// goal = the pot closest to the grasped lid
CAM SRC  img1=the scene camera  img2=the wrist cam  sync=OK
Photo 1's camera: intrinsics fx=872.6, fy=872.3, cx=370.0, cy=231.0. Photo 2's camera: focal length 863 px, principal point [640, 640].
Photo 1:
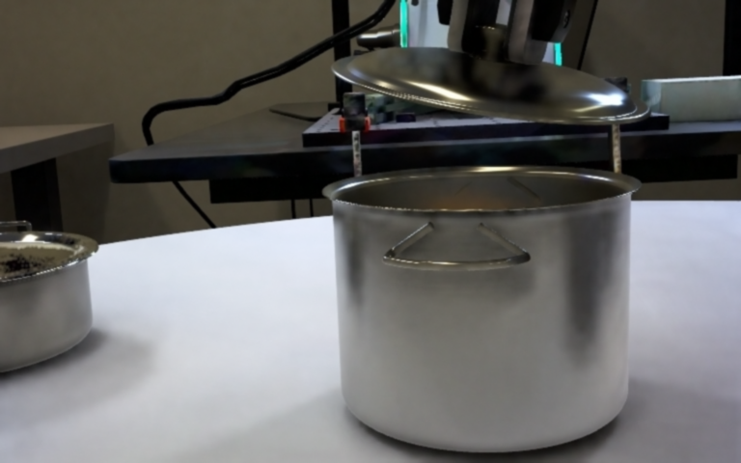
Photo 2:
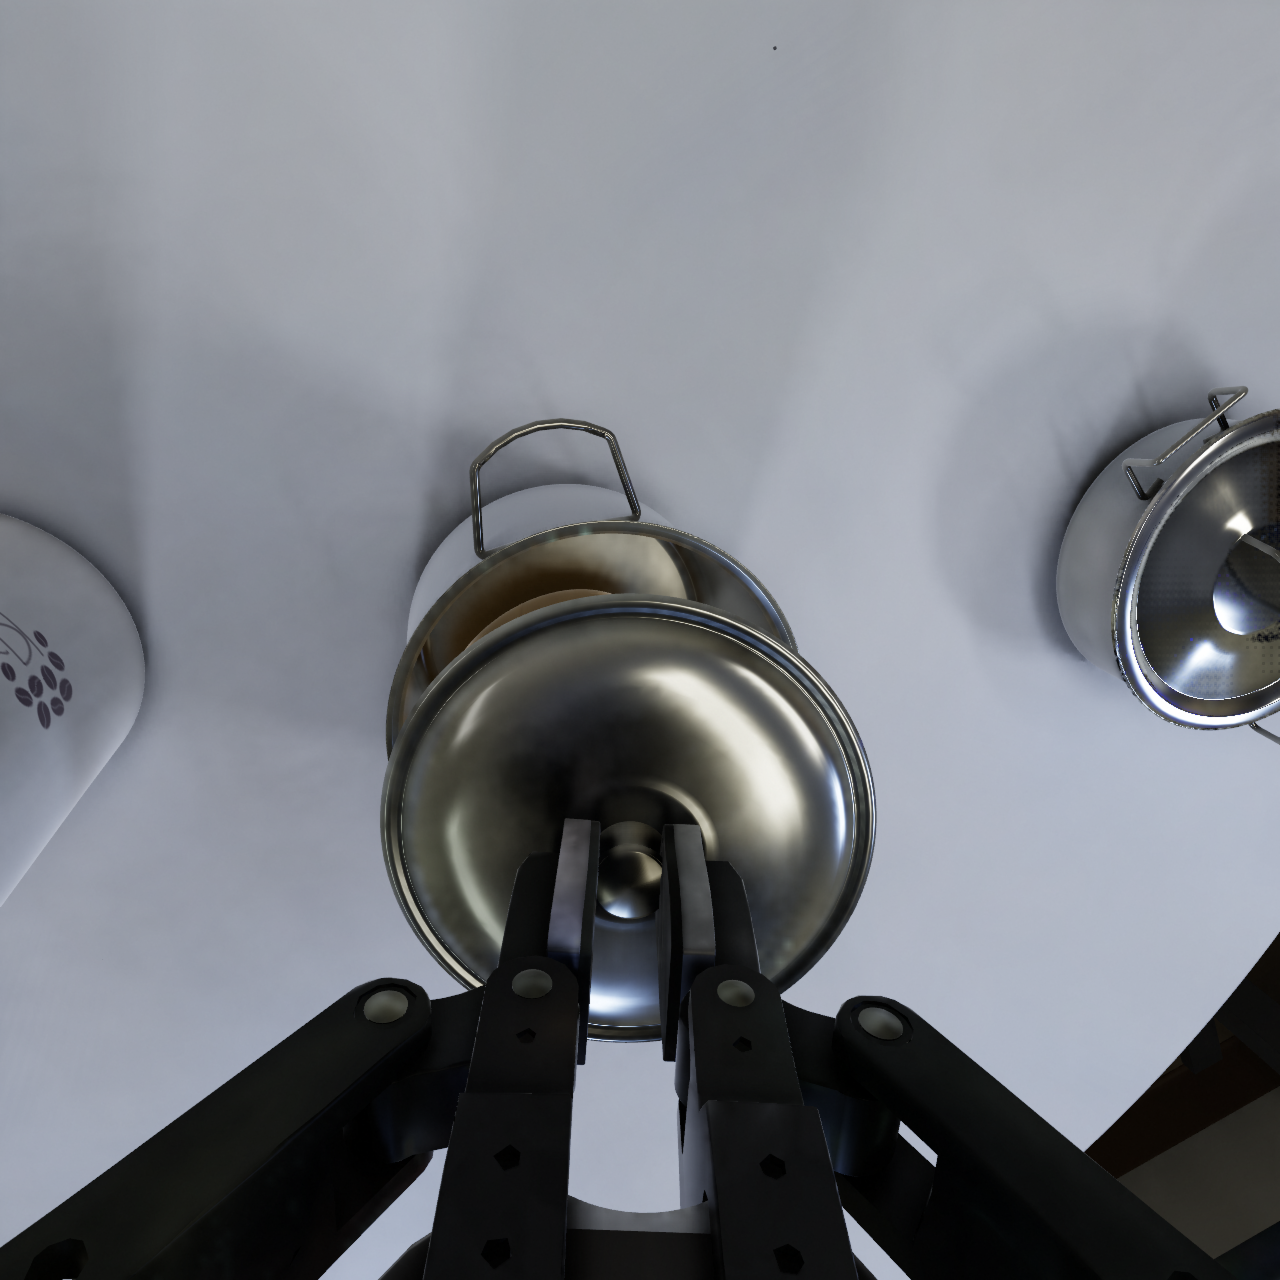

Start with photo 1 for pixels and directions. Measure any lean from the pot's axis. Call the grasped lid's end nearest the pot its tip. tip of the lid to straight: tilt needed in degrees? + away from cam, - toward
-7°
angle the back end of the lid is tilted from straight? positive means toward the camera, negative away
+7°
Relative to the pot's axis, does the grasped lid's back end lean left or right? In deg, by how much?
10° right
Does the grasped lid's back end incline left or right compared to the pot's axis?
right
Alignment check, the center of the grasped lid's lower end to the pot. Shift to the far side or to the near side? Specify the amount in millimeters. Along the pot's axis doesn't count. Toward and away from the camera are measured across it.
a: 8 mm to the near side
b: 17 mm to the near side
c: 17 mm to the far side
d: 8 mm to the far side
a
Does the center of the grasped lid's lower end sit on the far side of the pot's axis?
yes
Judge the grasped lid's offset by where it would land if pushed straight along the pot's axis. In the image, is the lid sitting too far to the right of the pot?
Yes
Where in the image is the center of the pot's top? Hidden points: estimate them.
[478, 184]
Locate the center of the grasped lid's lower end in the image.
[488, 86]
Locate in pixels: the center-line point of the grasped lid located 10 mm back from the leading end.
[493, 53]
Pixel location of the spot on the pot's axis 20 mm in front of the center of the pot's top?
[477, 117]
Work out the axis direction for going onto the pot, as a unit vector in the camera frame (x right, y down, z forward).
[0.04, 0.98, 0.19]
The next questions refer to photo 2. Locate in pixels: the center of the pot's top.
[606, 729]
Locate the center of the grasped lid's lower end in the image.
[629, 834]
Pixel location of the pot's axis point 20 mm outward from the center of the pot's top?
[624, 772]
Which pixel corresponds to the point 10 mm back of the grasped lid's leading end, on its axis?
[630, 860]
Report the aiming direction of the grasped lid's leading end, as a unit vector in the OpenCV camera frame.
[-0.02, -0.27, 0.96]
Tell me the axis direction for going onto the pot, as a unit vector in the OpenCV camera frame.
[-0.22, -0.33, 0.92]
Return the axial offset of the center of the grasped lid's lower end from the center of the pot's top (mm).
29
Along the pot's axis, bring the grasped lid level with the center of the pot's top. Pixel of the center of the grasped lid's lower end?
[602, 766]
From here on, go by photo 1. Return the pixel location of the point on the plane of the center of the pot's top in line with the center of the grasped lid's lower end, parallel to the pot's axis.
[489, 180]
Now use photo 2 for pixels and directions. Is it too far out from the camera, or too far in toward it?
Too far out from the camera, 8 mm.
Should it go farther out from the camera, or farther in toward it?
Farther in toward the camera, 8 mm.
